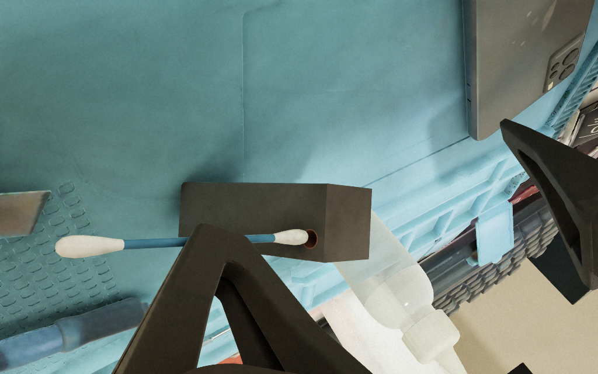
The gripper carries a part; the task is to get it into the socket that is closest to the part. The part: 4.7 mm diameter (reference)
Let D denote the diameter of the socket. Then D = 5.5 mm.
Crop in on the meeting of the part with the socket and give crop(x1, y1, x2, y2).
crop(230, 170, 340, 280)
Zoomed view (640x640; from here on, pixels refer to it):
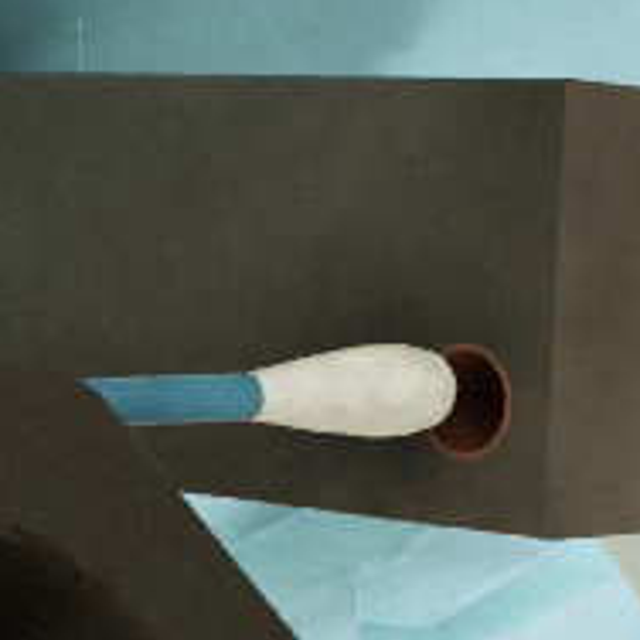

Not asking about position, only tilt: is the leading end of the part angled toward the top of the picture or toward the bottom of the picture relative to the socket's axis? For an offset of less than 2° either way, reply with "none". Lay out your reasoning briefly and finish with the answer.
Leading end at (444, 388)
20 mm back along its center line: (165, 399)
If it were straight, that would be at (188, 392)
The difference has a component of 6.9 px toward the bottom of the picture
At about 20.84 px/mm, that's 6.9 / 20.84 = 0.3 mm
Its back end leans asin(0.3 / 20) = 1° that way, so its leading end points toward the top of the picture
Answer: none

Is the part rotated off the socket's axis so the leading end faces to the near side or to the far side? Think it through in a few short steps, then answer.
If it were straight, the part would be seen about 38° from end-on
It's seen about 42° from end-on
Its back end leans 42 - 38 = 4° to the far side, so its leading end points to the near side
Answer: near side

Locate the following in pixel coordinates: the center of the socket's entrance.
(464, 401)

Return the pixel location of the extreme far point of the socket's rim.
(423, 402)

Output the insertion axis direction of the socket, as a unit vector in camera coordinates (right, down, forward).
[0.63, 0.06, 0.78]

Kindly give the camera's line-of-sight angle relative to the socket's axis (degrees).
38°

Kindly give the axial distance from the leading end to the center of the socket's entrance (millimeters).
1.7 mm

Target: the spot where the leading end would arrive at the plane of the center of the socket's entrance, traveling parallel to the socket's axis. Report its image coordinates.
(464, 387)

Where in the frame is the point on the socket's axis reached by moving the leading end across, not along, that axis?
(444, 401)

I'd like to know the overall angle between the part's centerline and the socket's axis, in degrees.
5°

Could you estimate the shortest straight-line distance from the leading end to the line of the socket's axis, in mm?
0.7 mm
